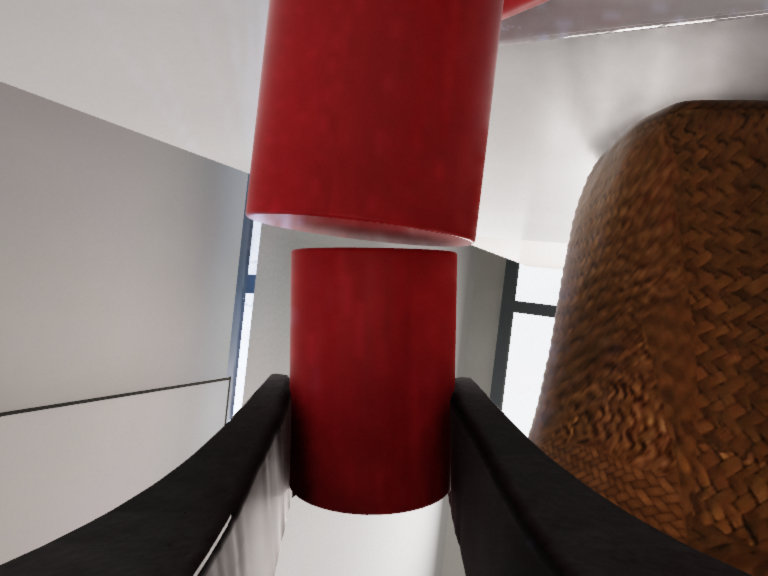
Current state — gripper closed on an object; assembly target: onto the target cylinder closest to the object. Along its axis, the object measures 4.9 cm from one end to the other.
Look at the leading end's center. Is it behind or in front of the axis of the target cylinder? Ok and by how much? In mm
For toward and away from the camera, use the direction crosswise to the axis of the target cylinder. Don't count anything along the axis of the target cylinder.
Hard to tell from this view: probably between 4.0 mm behind and 14.0 mm behind. I'd look again from closer, or from another side.
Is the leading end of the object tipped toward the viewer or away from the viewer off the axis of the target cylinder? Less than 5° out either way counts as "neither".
neither
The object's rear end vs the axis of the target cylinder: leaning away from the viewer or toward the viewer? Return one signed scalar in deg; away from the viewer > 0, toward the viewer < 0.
0.5
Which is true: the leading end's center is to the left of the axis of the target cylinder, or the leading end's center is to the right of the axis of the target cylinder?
right
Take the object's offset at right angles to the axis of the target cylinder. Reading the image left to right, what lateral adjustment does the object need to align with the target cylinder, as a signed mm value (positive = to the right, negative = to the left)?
-3.1 mm
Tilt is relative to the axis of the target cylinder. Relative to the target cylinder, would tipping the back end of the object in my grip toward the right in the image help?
No
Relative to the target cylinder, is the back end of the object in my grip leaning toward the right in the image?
Yes
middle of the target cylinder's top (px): (361, 232)
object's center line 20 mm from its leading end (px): (372, 345)
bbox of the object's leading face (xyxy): [290, 247, 457, 254]
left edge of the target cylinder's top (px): (246, 218)
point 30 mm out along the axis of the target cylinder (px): (343, 381)
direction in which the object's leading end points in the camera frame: [0.02, -1.00, -0.03]
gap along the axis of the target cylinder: 3.1 mm
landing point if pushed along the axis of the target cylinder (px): (375, 236)
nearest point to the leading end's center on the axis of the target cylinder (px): (359, 247)
